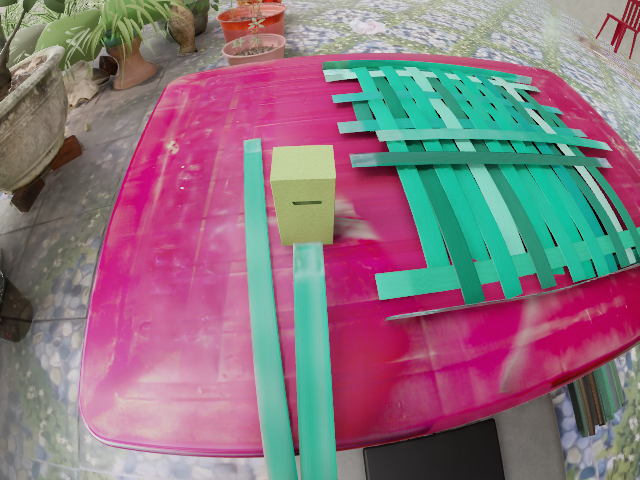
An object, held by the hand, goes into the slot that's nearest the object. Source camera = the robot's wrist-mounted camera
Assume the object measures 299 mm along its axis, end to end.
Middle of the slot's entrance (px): [307, 202]
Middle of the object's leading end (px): [307, 241]
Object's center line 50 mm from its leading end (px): [311, 335]
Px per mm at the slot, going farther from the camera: 1.2
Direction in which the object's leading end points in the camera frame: [-0.05, -0.86, 0.51]
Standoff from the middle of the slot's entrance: 21.3 mm
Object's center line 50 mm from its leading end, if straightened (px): [309, 333]
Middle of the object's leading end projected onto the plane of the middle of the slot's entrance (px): [307, 210]
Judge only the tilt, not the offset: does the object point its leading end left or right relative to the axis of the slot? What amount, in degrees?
Left, 1 degree
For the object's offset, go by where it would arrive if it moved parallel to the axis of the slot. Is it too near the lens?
No
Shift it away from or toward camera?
Toward
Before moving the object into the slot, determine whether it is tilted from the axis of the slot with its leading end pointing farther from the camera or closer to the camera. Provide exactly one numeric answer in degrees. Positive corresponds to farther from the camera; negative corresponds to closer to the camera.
-4
